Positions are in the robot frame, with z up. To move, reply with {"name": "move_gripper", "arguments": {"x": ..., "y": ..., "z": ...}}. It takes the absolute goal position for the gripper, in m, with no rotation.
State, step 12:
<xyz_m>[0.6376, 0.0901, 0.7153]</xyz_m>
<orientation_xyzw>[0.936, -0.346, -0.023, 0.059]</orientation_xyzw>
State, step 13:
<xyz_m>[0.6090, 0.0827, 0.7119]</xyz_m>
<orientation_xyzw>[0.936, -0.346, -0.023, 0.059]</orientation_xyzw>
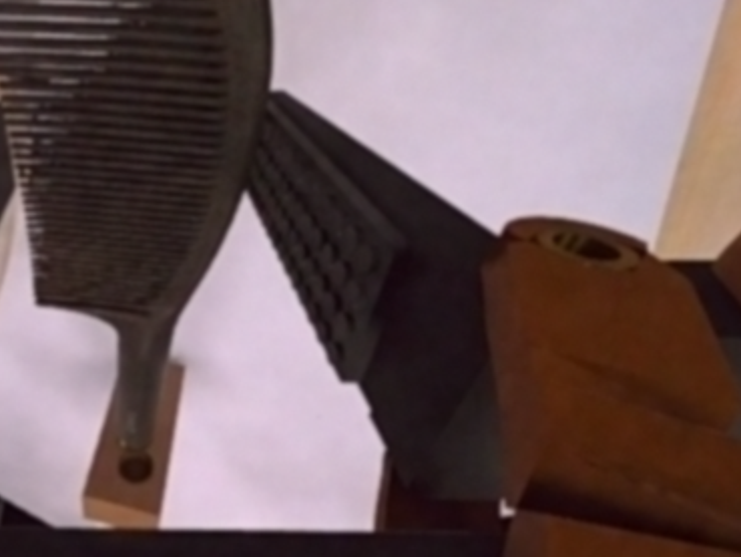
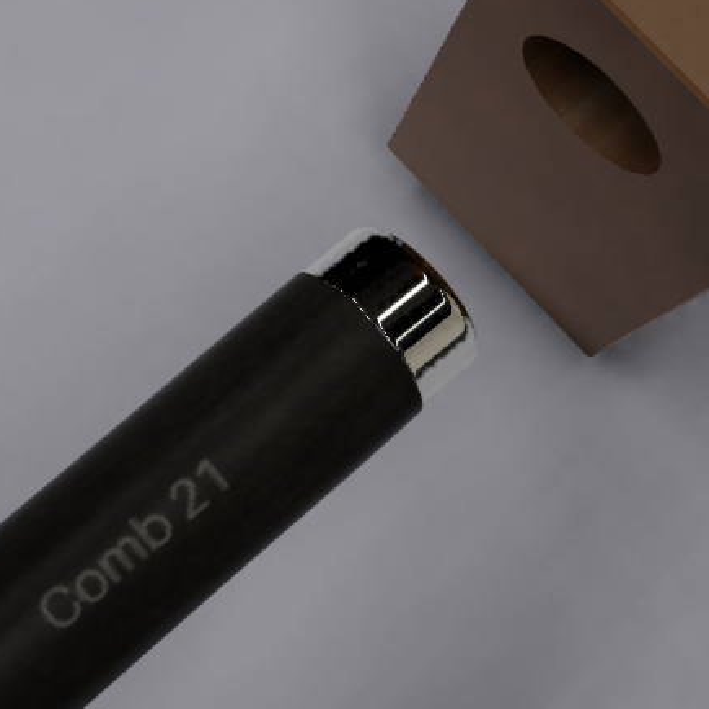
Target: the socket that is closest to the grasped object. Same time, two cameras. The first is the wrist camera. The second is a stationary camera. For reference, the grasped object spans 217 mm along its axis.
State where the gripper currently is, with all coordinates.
[0.6090, 0.0827, 0.7119]
